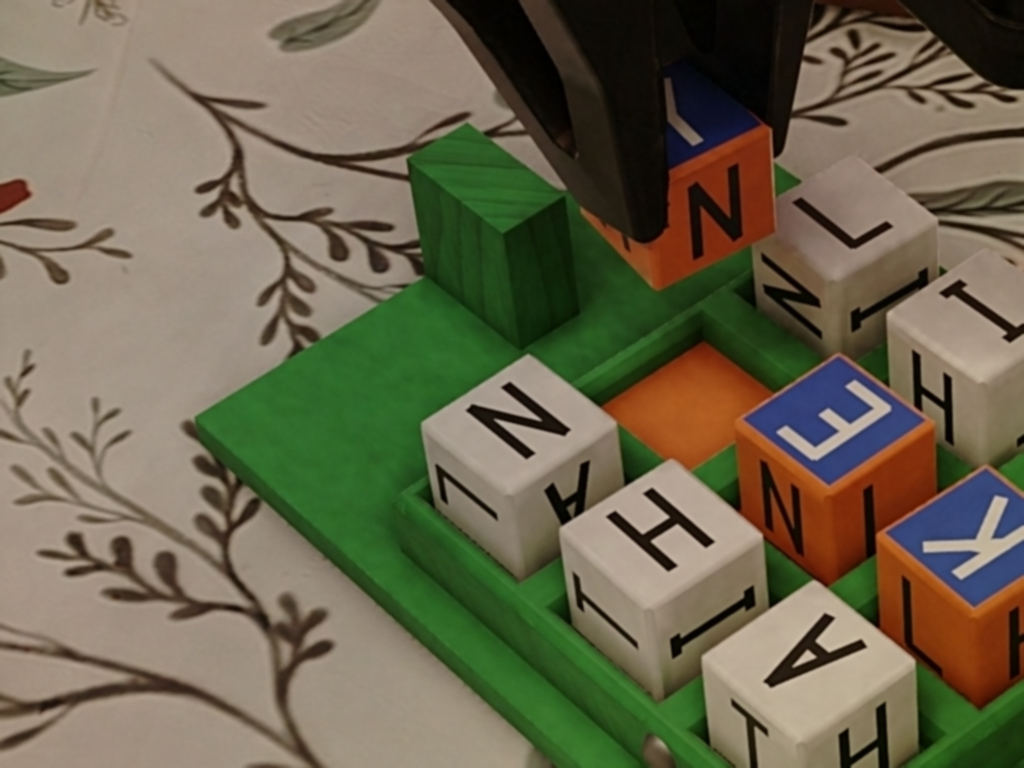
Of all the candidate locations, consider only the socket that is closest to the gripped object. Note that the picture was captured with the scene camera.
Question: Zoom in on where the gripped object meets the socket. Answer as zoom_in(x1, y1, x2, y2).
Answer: zoom_in(420, 10, 1010, 600)
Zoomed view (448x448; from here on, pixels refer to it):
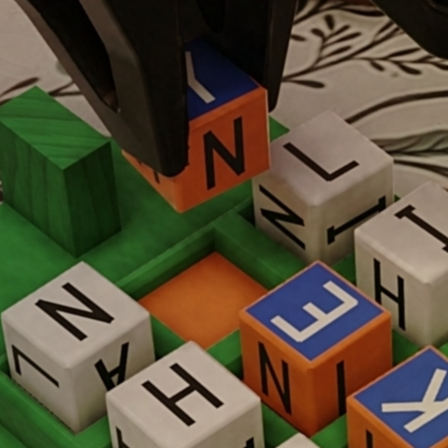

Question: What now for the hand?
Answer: Roll the gripped object 7° counterclockwise, as seen from its rear end. Then push it straight in.

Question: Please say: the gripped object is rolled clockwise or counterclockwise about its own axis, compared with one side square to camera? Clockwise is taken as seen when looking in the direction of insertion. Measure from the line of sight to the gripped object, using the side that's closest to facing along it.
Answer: counterclockwise

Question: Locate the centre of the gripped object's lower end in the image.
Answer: (196, 162)

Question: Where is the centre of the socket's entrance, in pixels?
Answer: (207, 288)

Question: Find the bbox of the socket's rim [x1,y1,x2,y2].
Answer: [120, 227, 295, 351]

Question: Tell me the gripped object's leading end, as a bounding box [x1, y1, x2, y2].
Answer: [119, 109, 273, 217]

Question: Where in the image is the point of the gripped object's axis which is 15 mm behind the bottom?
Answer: (191, 101)

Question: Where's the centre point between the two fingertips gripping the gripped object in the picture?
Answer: (199, 126)

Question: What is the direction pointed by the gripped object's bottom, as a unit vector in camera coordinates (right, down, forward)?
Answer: [0.09, 0.69, 0.72]

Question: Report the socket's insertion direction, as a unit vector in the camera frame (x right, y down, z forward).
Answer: [0.11, 0.71, 0.69]

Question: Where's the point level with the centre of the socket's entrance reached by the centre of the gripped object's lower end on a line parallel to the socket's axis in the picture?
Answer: (208, 288)
